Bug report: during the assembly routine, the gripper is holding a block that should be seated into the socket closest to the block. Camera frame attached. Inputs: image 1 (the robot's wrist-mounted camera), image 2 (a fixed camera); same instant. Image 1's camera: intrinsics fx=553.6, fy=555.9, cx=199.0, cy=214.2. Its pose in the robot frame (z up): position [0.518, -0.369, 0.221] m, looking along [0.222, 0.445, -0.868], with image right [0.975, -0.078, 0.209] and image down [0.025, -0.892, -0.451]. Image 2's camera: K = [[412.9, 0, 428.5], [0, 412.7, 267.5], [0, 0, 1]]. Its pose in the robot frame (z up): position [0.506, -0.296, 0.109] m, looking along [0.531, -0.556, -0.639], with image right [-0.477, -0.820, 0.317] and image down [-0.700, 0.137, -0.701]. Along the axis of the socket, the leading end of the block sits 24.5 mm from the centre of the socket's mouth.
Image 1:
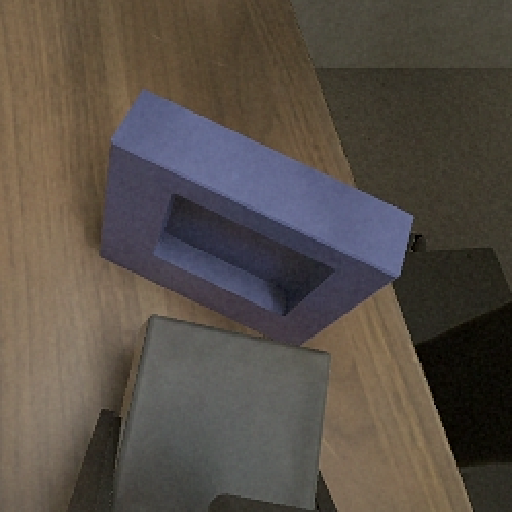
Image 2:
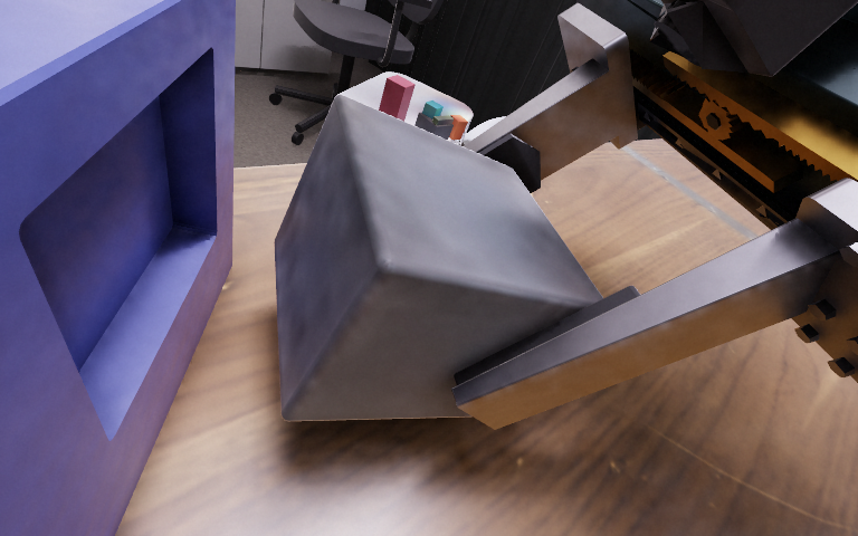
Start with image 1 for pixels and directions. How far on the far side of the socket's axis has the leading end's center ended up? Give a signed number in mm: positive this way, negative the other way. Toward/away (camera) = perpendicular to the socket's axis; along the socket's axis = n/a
+4.4
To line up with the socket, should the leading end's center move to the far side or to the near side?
near side
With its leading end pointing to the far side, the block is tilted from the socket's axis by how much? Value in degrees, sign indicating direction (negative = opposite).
-14
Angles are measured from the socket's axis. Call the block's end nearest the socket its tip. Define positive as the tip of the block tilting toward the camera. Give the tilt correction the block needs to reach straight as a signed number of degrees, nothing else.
-14
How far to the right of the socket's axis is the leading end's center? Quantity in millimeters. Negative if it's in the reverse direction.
+7.3
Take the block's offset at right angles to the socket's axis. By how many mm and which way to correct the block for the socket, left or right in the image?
7.3 mm left
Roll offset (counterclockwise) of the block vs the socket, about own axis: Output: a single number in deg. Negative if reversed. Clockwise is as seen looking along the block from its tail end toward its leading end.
-2
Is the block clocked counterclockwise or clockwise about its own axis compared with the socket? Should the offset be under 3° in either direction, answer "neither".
neither
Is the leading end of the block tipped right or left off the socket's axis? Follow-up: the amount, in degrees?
12° left
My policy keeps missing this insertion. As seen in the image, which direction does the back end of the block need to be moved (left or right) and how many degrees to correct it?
Left, 12 degrees
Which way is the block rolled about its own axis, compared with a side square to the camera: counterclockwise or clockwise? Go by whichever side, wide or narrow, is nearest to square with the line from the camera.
clockwise
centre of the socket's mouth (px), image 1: [234, 261]
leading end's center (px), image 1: [226, 337]
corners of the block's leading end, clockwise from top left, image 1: [150, 312], [333, 352], [283, 356], [140, 325]
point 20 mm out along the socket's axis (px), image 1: [212, 311]
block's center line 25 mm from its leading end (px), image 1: [212, 417]
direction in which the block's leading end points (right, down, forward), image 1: [0.19, -0.94, 0.29]
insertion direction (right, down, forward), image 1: [0.38, -0.78, 0.50]
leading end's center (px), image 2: [308, 248]
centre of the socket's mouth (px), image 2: [164, 233]
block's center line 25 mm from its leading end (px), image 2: [408, 268]
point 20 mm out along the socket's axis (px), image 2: [280, 256]
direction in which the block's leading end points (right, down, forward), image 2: [-0.82, -0.18, -0.54]
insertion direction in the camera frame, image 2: [-0.95, -0.20, -0.25]
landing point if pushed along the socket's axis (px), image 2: [182, 222]
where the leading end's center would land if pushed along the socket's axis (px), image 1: [251, 274]
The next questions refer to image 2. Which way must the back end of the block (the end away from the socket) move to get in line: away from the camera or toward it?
Toward it
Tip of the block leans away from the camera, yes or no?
No
